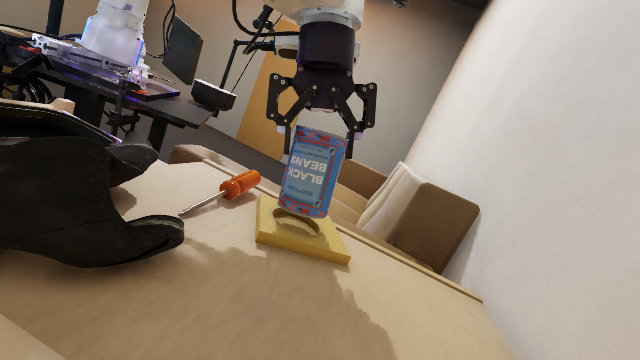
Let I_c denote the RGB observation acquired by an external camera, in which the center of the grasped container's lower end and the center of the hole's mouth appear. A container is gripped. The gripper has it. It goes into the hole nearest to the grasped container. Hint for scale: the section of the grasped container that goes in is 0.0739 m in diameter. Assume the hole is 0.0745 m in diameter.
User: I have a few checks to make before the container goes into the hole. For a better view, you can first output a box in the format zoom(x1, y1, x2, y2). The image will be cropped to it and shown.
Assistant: zoom(180, 100, 370, 290)
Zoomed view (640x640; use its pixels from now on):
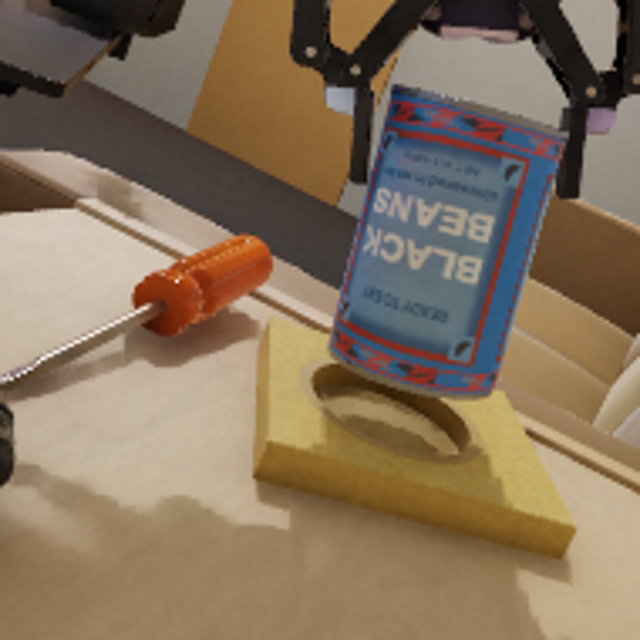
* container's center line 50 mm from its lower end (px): (441, 256)
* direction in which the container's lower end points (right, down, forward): [-0.26, 0.96, 0.13]
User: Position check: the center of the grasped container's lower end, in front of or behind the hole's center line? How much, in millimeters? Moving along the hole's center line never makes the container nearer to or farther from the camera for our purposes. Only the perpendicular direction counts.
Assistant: Hard to tell from this view: probably between 3.0 mm in front and 13.0 mm behind. A closer look or another angle would help.
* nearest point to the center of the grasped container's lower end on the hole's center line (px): (409, 367)
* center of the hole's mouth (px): (392, 406)
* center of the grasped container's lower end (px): (410, 368)
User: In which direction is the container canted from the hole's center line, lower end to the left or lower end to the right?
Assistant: right
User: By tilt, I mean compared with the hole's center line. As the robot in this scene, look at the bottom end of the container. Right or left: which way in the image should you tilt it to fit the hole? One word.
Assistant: left
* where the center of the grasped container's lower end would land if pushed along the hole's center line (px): (393, 407)
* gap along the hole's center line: 19.4 mm
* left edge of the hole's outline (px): (313, 371)
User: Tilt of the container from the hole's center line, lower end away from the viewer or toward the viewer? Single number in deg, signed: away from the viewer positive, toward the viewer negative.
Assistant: -5
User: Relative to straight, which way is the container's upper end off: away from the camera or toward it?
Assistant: Its upper end is off away from the camera.
